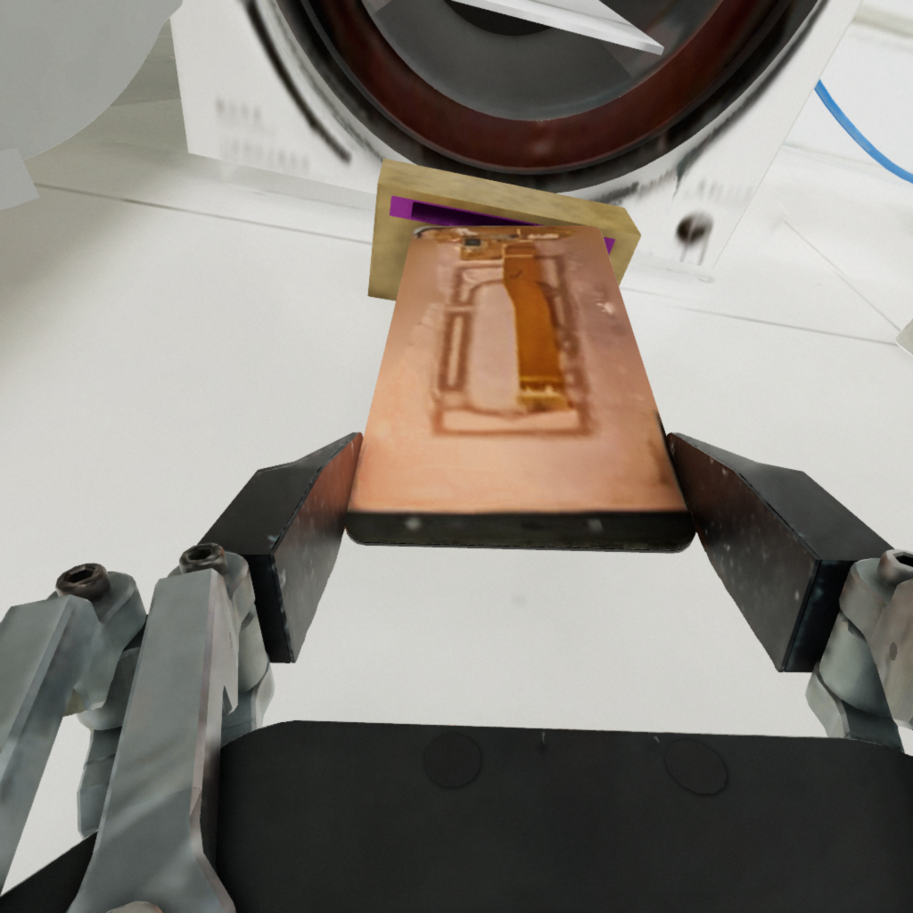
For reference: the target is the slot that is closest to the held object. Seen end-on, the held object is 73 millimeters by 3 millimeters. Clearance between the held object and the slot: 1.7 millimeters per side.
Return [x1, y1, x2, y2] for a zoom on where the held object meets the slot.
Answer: [290, 170, 850, 730]
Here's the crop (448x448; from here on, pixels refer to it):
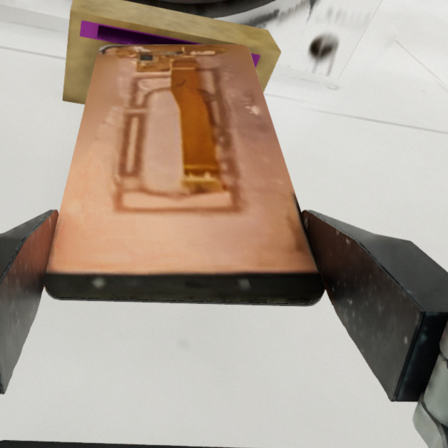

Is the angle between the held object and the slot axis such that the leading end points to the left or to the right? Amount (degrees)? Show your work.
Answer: Leading end at (172, 47)
50 mm back along its center line: (174, 98)
If it were straight, that would be at (182, 97)
The difference has a component of 8.2 px to the left
At about 2.45 px/mm, that's 8.2 / 2.45 = 3.3 mm
Its rear end leans asin(3.3 / 50) = 4° that way, so its leading end points to the right
Answer: 4 deg right

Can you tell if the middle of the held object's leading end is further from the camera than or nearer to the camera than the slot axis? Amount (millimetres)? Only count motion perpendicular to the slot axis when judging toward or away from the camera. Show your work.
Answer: Leading end at (172, 47), slot at (171, 45)
Gap along the axis ≈ 7.9 mm
Pushed straight in, it lands at (171, 40)
Its miss has a component of 5.2 px nearer to the camera
Scale that way ≈ 1.95 px/mm
Offset = 5.2 / 1.95 = 2.7 mm
Answer: 2.7 mm nearer

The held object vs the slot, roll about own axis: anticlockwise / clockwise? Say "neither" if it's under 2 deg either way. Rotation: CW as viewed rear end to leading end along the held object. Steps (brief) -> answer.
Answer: Across its leading end, its midline runs from (103, 47) to (243, 46)
Matched to the slot, that would run from (104, 32) to (239, 61)
So it's rolled about 12° anticlockwise
Answer: Anticlockwise

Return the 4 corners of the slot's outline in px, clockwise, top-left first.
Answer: (98, 24), (244, 53), (240, 65), (96, 38)

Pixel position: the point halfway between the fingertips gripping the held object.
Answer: (177, 213)

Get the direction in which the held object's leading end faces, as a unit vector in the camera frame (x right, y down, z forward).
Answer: [0.05, -0.72, 0.69]
